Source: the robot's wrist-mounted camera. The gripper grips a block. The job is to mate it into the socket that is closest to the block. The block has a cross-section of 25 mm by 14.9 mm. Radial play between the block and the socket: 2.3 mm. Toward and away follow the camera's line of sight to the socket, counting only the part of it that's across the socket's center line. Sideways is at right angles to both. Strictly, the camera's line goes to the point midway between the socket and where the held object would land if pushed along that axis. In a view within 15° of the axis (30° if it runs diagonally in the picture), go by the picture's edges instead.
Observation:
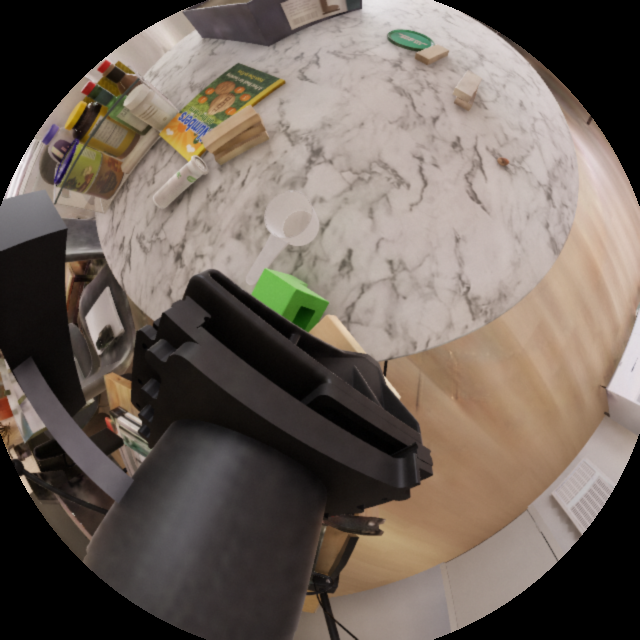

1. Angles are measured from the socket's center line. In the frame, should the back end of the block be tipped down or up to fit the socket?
up

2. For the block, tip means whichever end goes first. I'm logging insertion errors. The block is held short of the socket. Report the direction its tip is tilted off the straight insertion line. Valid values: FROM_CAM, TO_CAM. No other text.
TO_CAM

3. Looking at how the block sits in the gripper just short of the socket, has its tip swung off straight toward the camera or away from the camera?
Its tip has swung 12° toward the camera.

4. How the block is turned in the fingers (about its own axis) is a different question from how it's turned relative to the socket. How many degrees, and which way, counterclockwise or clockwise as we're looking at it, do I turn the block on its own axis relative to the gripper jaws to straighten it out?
8 degrees counterclockwise

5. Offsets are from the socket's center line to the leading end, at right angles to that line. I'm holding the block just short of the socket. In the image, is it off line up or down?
up
